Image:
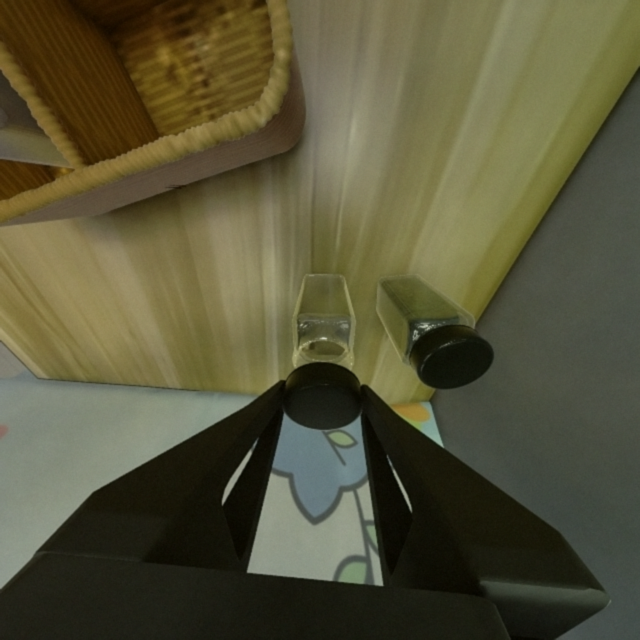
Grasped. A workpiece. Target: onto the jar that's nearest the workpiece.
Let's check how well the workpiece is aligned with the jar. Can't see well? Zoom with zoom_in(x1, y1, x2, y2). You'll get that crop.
zoom_in(260, 290, 390, 420)
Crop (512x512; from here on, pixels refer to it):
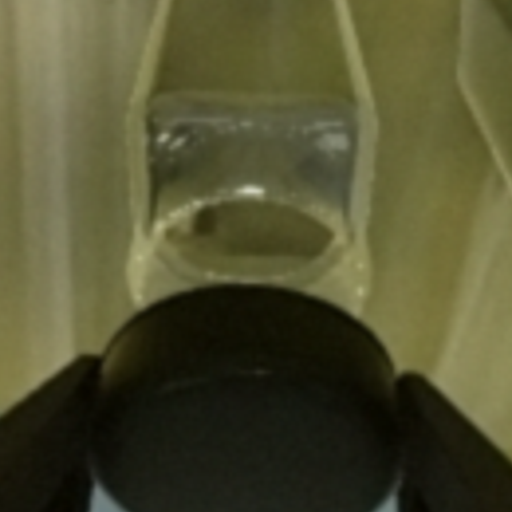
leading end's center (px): (246, 388)
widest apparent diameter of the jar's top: 247 px
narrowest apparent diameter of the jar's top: 182 px
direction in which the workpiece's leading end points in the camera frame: [0.04, -0.54, 0.84]
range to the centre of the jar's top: 11.8 cm
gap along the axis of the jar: 11.2 mm
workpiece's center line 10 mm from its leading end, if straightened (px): (246, 449)
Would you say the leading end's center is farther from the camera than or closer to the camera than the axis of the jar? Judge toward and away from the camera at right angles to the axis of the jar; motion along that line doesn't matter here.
farther
